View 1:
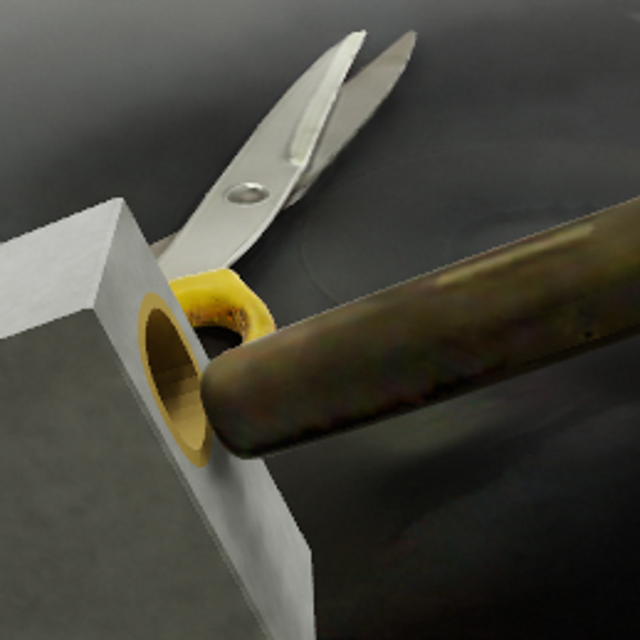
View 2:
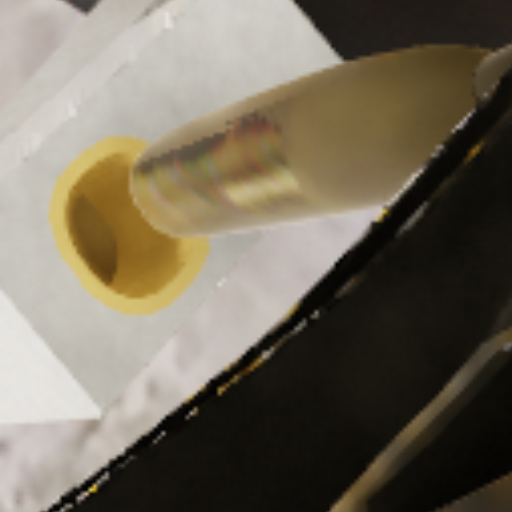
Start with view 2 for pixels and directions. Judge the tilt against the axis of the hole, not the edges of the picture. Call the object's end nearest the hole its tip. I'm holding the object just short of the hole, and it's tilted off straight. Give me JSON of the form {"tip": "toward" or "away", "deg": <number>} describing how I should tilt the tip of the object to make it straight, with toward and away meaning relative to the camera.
{"tip": "toward", "deg": 2}
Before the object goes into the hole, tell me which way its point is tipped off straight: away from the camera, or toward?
Away
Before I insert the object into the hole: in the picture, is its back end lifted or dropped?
Dropped
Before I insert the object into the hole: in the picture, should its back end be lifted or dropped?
Lifted
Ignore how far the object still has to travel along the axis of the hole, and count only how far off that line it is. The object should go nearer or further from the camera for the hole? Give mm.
Nearer, 5 mm.
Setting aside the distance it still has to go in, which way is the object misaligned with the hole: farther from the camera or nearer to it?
Farther
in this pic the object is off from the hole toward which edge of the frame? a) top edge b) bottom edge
a
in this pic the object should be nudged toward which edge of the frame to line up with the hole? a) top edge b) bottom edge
b
